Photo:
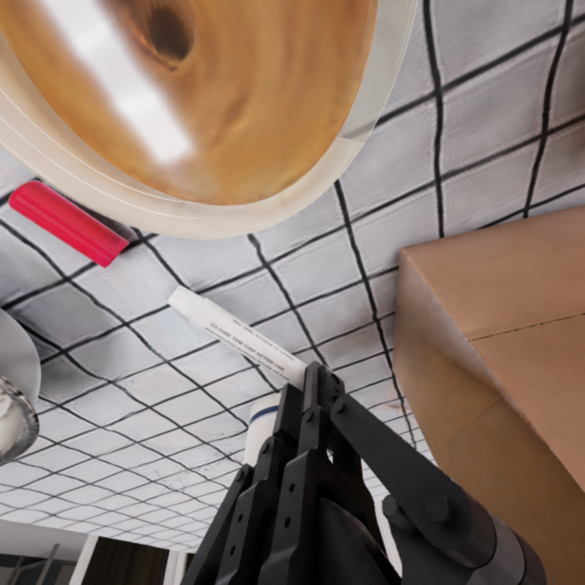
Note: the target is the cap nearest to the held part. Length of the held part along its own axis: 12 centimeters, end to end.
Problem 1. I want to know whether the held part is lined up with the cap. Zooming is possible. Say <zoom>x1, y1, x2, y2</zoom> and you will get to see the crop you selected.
<zoom>60, 170, 260, 370</zoom>
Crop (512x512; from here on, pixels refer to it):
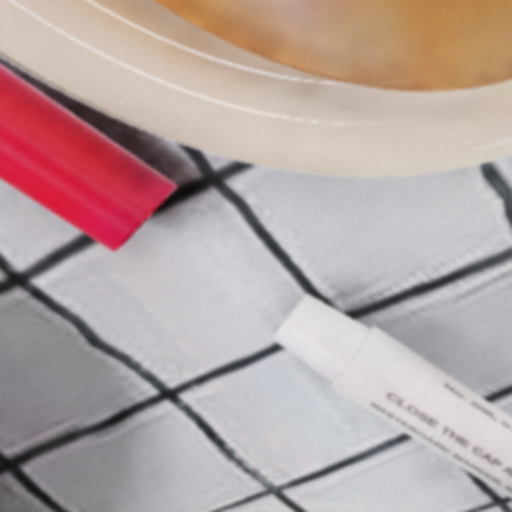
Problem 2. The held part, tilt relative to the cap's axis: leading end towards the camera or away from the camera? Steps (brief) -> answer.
If it were straight, the held part would be seen about 101° from end-on
It's seen about 87° from end-on
Its rear end leans 101 - 87 = 14° towards the camera, so its leading end points away from the camera
Answer: away
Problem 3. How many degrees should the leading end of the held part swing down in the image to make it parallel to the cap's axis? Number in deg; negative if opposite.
-1
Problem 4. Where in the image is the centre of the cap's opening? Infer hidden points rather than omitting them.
(146, 218)
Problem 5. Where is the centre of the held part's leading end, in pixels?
(289, 315)
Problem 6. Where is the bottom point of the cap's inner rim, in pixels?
(120, 247)
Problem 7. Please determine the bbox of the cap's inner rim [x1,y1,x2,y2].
[120, 191, 172, 246]
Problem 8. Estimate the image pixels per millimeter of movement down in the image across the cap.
5.7
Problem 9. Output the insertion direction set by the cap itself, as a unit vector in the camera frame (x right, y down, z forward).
[-0.63, -0.58, -0.51]
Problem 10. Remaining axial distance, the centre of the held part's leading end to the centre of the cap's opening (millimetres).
28.9 mm
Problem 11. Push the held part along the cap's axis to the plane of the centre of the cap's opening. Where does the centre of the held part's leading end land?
(145, 219)
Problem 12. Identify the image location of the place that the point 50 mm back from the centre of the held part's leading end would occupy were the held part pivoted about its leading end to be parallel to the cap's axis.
(473, 437)
